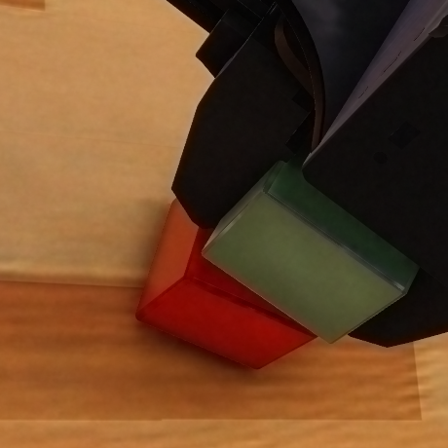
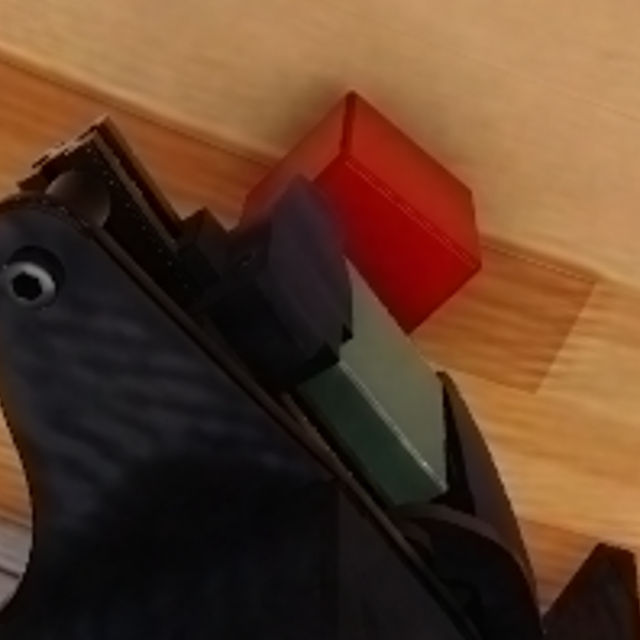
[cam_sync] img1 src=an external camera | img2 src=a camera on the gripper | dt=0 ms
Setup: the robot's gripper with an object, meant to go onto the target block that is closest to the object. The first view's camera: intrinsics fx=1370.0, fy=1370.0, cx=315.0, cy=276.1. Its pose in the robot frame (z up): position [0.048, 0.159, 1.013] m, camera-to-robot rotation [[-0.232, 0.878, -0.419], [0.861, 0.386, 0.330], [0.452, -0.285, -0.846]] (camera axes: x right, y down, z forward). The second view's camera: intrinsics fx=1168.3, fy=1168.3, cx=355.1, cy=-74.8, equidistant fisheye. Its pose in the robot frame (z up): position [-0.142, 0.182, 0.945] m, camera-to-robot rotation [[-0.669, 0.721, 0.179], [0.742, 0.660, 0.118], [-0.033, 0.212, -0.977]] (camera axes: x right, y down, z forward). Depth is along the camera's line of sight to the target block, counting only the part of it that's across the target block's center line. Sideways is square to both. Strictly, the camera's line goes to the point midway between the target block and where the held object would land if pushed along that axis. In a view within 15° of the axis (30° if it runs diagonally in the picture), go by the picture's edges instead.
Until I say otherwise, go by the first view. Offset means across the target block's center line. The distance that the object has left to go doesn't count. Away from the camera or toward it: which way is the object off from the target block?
toward
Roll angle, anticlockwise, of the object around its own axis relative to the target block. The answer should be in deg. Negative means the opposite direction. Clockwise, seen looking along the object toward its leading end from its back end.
-13.6
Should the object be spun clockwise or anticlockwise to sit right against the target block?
anticlockwise
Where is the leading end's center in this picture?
(299, 240)
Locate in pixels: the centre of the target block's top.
(273, 243)
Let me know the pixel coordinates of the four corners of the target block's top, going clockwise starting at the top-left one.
(225, 149), (354, 210), (321, 338), (184, 279)
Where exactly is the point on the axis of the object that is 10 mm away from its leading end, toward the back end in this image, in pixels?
(323, 220)
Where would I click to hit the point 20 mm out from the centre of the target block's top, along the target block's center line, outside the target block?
(319, 210)
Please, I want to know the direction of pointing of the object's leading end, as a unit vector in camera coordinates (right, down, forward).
[-0.43, 0.34, 0.84]
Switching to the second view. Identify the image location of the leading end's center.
(305, 359)
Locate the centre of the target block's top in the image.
(352, 273)
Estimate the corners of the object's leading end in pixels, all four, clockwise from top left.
(166, 331), (330, 234), (444, 383), (282, 470)
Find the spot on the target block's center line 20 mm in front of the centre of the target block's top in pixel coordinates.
(347, 340)
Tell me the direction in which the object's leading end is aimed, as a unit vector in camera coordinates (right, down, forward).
[0.03, -0.15, 0.99]
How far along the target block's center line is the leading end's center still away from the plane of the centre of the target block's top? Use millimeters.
19.4 mm
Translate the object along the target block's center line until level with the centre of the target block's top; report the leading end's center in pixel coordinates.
(314, 293)
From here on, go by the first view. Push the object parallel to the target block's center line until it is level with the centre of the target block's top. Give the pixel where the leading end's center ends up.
(255, 271)
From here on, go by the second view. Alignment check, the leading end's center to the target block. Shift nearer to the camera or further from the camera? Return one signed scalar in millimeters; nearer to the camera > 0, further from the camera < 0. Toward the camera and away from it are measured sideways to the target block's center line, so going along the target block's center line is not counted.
4.5
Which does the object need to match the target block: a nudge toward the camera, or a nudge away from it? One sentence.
It needs a nudge toward the camera.
